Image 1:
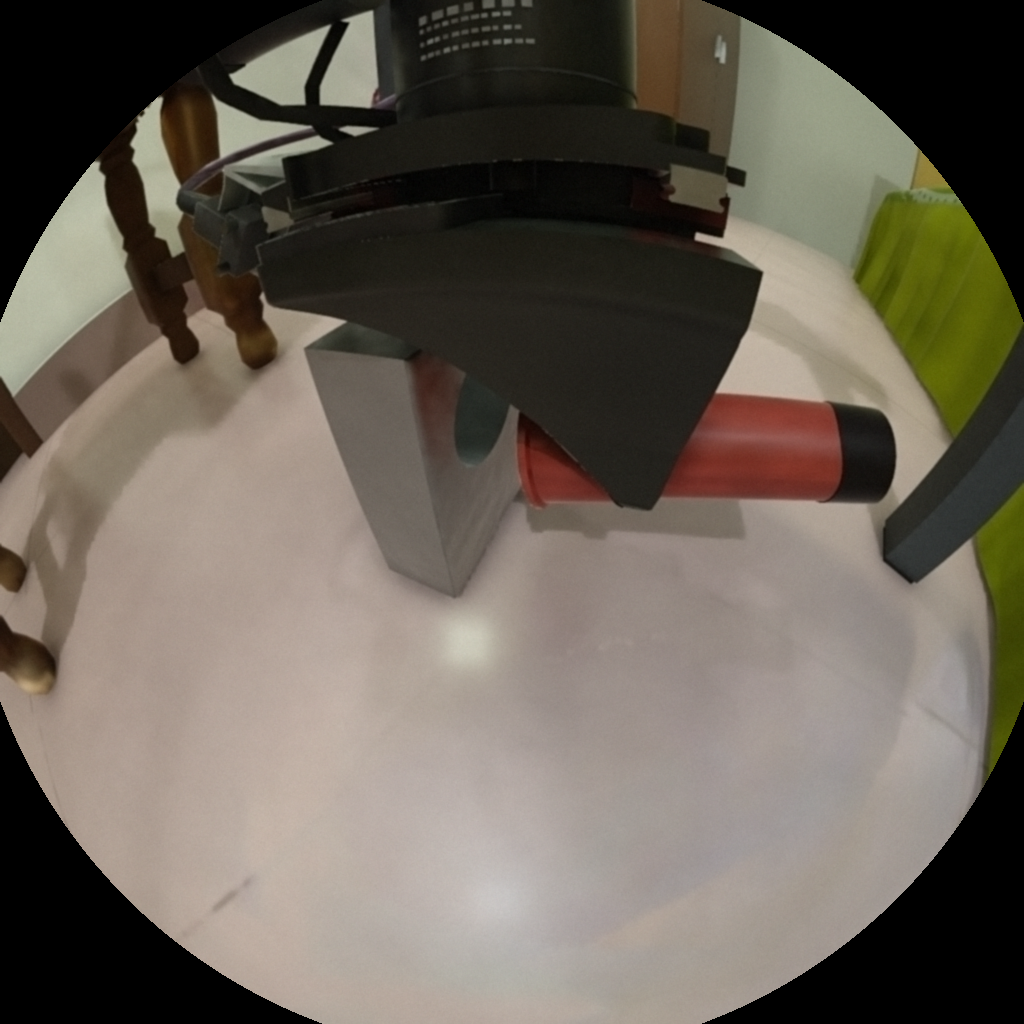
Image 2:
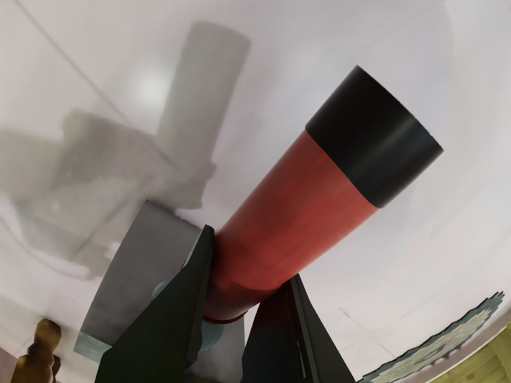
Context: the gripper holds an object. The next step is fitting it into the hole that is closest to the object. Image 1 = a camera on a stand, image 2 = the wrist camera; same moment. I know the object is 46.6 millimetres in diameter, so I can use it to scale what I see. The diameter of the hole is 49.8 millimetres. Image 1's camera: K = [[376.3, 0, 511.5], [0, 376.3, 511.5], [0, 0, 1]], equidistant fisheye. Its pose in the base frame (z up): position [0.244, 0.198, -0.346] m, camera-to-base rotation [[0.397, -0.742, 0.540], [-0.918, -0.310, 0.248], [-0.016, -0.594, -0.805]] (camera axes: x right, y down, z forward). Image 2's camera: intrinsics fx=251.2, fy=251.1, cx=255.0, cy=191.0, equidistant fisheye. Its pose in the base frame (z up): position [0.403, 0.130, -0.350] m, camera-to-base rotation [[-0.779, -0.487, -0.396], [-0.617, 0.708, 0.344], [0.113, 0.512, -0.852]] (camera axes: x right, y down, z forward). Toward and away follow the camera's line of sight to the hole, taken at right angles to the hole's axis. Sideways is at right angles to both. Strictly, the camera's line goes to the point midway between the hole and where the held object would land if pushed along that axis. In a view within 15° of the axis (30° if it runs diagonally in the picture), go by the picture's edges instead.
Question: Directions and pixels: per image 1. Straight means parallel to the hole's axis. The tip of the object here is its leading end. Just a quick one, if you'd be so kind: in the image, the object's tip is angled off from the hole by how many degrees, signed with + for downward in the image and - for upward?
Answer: +17°

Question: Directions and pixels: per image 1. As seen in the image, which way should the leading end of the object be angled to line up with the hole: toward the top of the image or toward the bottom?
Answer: top

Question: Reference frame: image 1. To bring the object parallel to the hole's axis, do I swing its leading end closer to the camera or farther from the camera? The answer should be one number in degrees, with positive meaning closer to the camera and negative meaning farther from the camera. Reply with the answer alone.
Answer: 4

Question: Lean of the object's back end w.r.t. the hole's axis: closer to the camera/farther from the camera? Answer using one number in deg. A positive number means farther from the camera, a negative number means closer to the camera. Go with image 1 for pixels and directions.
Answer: -4

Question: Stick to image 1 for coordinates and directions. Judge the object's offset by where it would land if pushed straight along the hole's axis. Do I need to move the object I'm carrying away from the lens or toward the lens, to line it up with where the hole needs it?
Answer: I need to move it toward the lens.

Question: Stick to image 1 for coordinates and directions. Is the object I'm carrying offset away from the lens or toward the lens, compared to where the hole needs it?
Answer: It's offset away from the lens.
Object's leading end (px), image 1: [537, 445]
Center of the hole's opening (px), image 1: [487, 403]
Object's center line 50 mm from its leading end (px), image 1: [676, 445]
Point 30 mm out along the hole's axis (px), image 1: [563, 423]
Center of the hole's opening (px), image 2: [188, 313]
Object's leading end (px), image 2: [215, 286]
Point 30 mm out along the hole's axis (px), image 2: [215, 289]
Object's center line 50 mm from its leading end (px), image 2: [260, 247]
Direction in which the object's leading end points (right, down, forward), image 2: [-0.50, 0.62, 0.60]
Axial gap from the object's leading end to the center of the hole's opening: 22.1 mm
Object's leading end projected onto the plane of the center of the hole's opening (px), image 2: [197, 303]
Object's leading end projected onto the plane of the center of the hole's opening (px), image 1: [483, 430]
